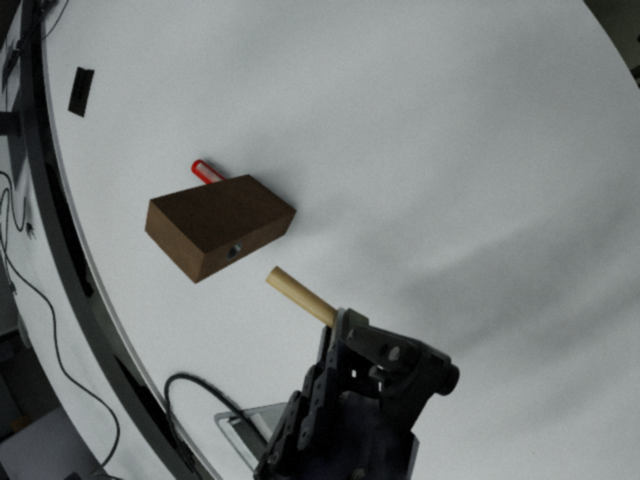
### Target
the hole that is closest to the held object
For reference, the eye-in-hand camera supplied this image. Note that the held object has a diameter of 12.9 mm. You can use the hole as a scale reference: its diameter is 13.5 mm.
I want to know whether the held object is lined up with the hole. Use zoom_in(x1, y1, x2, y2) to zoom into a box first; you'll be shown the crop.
zoom_in(200, 190, 330, 320)
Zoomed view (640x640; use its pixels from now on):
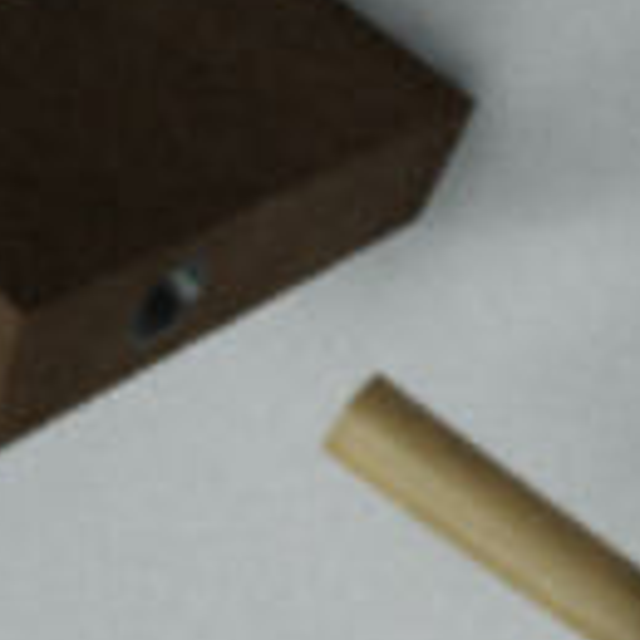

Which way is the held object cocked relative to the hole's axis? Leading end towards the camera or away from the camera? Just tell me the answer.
towards

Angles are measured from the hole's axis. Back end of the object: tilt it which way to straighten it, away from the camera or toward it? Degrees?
Toward the camera, 6°

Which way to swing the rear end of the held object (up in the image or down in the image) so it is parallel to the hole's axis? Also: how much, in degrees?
4° down

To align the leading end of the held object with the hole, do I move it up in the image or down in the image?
down

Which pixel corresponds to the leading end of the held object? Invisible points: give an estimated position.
[350, 411]

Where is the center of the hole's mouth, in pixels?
[168, 302]

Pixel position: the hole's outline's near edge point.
[153, 290]

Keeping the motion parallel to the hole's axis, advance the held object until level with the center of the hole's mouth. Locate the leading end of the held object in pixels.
[190, 273]

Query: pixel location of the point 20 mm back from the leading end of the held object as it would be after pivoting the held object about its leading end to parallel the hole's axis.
[466, 508]

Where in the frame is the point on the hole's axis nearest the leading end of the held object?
[327, 441]
